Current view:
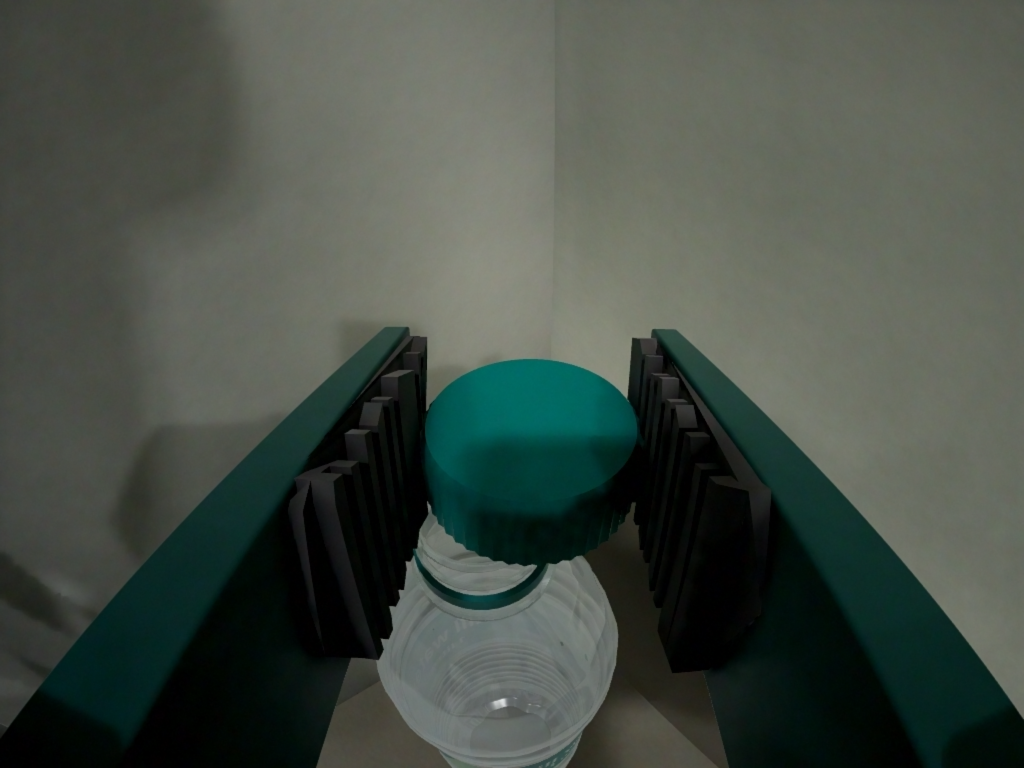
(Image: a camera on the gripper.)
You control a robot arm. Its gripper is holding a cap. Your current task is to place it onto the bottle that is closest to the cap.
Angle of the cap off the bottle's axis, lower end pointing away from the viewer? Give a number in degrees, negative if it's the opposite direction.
-3

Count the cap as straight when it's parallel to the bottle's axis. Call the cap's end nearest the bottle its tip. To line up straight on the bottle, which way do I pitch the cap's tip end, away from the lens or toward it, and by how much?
Away from the lens, 3°

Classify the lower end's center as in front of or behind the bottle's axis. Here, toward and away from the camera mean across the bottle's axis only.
in front

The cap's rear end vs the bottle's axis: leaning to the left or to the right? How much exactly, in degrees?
right, 1 deg

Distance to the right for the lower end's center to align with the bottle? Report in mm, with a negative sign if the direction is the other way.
-9

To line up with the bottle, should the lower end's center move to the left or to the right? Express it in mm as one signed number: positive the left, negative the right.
9

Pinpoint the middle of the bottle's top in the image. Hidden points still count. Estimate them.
[477, 509]

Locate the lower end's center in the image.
[530, 478]

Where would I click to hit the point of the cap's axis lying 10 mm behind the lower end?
[531, 430]

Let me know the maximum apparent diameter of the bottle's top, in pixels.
140 px

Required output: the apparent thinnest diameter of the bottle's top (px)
113 px

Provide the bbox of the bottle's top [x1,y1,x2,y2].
[408, 457, 547, 571]

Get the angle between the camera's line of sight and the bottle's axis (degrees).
36 deg

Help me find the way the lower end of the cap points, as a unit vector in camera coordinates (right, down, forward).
[0.02, 0.79, 0.61]

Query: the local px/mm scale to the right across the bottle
5.0

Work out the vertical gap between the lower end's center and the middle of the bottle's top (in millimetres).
22 mm

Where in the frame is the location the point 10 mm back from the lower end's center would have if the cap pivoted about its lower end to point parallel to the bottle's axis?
[530, 432]

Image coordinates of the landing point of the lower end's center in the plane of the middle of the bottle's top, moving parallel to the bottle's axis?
[530, 551]
